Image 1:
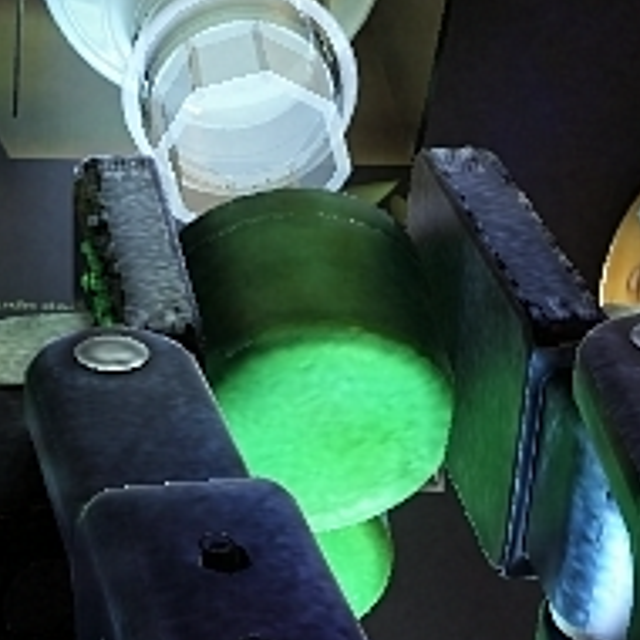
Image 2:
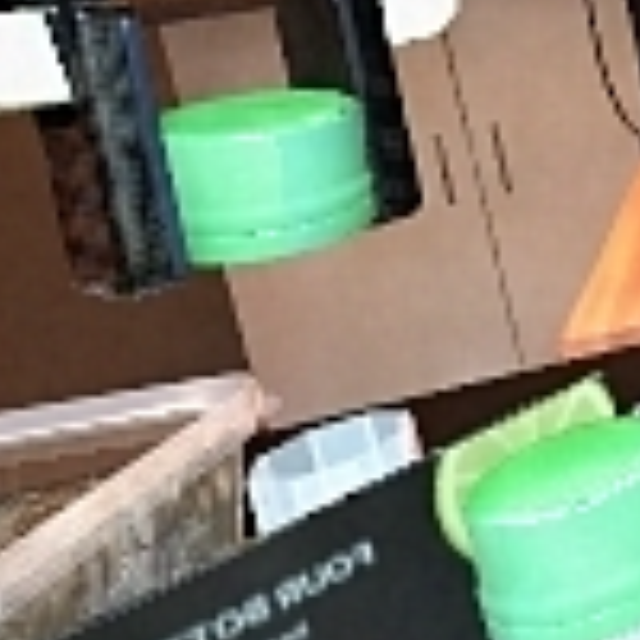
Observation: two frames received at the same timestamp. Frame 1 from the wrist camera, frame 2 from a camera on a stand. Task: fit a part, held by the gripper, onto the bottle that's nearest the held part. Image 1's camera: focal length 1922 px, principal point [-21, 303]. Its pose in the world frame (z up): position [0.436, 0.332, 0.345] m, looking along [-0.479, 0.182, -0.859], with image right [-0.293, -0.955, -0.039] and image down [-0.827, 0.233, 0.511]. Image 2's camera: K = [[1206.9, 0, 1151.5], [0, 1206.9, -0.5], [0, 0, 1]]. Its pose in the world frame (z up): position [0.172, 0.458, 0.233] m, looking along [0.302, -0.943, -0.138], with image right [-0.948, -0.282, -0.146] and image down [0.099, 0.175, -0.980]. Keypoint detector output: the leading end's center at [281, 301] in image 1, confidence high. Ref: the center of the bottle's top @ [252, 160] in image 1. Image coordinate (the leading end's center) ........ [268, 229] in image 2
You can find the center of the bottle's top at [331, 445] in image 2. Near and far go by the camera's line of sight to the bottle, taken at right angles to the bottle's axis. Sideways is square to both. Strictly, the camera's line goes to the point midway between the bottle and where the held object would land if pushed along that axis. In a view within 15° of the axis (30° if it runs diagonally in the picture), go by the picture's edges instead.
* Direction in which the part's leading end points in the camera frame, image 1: [-0.02, -0.64, 0.77]
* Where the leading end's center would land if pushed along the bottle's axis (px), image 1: [251, 142]

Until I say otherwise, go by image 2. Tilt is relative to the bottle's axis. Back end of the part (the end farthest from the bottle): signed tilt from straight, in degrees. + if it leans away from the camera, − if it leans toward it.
-8°
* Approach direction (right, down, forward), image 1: [0.04, -0.51, 0.86]

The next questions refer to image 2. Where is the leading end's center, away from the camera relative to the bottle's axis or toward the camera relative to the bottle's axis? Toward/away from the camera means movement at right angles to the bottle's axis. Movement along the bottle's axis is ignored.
Away

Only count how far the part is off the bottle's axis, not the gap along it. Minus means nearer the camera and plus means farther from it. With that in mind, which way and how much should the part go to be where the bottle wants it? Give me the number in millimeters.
-2.0 mm
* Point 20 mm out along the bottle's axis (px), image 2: [298, 315]

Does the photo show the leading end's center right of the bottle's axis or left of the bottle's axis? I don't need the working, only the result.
Left

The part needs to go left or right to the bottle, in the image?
Right

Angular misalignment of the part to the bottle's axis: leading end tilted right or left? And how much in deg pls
6 degrees left
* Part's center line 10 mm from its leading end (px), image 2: [260, 162]
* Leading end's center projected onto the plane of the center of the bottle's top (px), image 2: [323, 443]
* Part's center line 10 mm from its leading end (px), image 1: [298, 376]
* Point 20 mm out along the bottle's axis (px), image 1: [269, 253]
